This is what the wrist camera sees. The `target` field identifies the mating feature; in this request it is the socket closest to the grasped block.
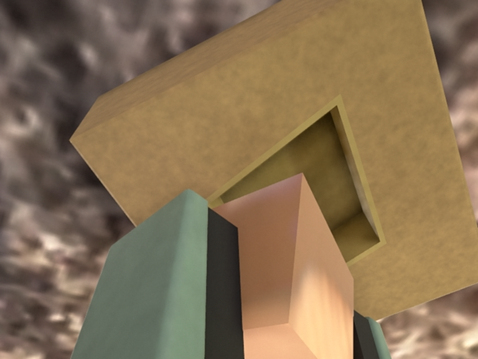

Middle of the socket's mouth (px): (300, 220)
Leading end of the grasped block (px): (266, 251)
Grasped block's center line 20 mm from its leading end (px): (254, 342)
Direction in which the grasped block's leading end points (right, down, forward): [0.16, -0.77, 0.61]
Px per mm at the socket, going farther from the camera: 3.2
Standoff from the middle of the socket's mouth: 14.0 mm
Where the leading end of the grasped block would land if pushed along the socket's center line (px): (260, 215)
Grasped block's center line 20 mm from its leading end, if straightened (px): (279, 321)

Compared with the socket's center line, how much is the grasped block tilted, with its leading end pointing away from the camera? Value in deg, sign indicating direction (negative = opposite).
-19

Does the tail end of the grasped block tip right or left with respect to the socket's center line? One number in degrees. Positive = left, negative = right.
+18

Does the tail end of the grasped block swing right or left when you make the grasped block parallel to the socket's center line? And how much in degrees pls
Right, 18°

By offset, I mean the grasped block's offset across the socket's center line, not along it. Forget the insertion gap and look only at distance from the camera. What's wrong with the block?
Too close to the camera.

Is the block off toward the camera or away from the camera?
toward the camera
